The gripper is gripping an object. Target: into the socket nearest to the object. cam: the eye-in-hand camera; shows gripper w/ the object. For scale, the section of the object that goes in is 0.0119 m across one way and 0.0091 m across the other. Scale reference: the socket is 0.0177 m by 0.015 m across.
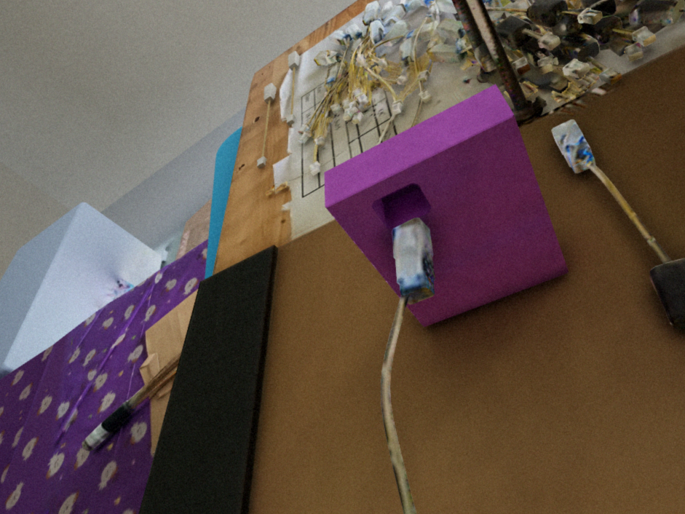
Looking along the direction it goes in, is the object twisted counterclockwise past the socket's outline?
Yes.
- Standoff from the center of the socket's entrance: 1.3 mm
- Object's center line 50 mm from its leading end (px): [427, 353]
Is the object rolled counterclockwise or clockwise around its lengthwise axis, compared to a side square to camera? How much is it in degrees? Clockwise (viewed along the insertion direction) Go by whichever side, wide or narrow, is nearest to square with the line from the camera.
Counterclockwise, 27 degrees
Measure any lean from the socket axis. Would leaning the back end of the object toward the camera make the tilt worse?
No
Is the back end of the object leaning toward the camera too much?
No
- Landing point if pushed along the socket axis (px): [409, 226]
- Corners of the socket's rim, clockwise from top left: [369, 203], [416, 181], [433, 210], [388, 230]
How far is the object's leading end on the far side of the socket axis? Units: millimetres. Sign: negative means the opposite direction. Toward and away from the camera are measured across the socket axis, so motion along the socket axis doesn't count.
9.5
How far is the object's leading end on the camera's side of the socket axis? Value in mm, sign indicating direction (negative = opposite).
-9.5
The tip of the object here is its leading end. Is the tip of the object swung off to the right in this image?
Yes.
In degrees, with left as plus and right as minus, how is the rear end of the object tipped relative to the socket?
+3°
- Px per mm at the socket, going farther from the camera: 2.2
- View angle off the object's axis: 46 degrees
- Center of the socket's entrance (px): [401, 207]
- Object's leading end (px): [410, 228]
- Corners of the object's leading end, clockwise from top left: [390, 228], [417, 214], [430, 228], [403, 241]
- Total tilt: 4 degrees
